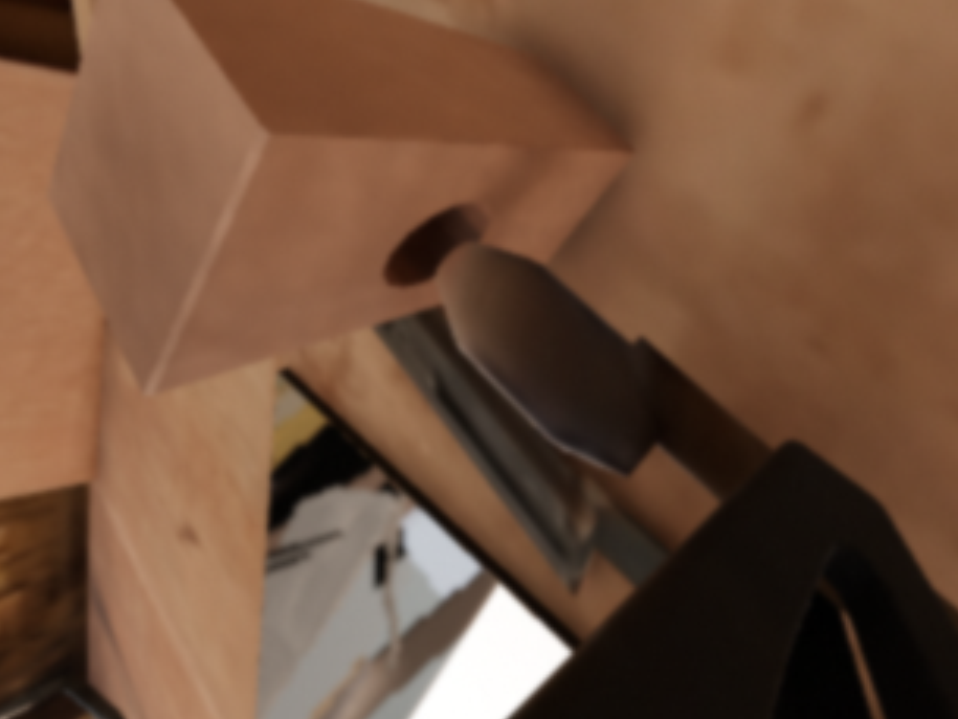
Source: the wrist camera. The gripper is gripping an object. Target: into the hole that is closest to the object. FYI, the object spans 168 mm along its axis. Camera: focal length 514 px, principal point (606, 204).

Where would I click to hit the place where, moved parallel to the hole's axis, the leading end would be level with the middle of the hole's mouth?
(445, 247)

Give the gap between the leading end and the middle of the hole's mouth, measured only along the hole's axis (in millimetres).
3.3 mm

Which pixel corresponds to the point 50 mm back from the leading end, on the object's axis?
(702, 489)

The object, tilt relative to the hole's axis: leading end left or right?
left

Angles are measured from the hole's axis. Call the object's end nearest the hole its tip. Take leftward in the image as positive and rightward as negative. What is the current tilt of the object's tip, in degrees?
8°

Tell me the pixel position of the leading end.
(456, 262)

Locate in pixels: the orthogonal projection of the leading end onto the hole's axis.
(452, 260)

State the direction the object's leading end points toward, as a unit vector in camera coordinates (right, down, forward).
[-0.76, -0.59, 0.27]

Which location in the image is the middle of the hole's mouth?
(440, 245)

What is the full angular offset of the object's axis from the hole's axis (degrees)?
8°
